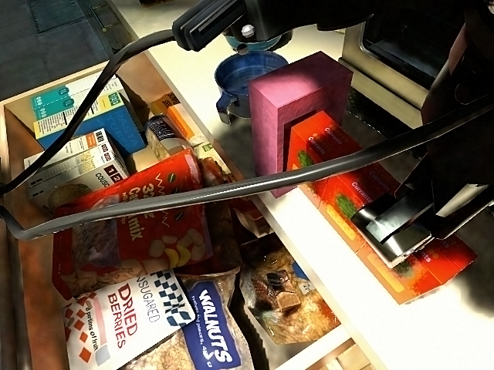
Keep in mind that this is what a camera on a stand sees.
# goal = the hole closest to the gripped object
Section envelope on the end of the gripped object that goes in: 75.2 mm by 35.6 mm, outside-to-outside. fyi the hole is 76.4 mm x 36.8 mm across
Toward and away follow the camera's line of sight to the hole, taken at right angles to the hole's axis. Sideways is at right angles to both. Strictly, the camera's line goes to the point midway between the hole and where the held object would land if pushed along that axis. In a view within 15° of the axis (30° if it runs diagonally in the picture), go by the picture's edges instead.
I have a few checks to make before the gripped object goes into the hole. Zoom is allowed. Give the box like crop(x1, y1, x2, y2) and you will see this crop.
crop(200, 40, 480, 320)
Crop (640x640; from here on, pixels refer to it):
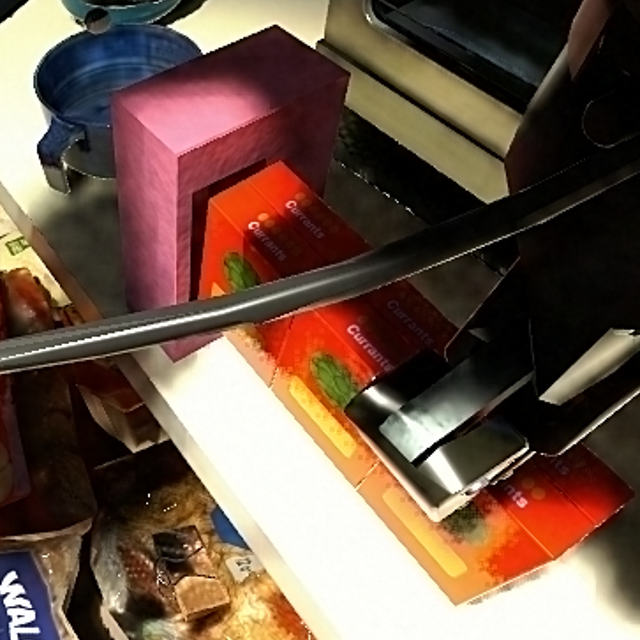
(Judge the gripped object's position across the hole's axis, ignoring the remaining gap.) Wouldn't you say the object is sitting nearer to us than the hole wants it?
Yes
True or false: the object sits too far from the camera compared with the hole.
False
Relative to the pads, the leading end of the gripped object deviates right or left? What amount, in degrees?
left, 1 degree
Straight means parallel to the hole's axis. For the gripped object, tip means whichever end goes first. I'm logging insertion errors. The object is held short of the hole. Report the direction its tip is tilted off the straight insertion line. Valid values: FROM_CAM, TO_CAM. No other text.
TO_CAM
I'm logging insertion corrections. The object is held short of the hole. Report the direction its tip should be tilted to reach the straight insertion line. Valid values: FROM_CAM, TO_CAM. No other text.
FROM_CAM
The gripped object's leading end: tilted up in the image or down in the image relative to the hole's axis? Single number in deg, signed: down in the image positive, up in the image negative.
-3
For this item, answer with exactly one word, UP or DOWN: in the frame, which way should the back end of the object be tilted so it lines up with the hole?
UP
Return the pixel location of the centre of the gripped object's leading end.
(234, 238)
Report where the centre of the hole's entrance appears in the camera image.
(224, 241)
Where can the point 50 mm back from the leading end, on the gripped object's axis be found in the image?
(311, 319)
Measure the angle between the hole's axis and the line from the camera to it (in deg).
58 degrees
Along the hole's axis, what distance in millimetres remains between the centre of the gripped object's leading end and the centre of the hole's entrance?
5 mm
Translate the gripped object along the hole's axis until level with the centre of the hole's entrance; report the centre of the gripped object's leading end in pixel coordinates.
(227, 231)
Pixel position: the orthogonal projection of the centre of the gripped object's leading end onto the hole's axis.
(231, 248)
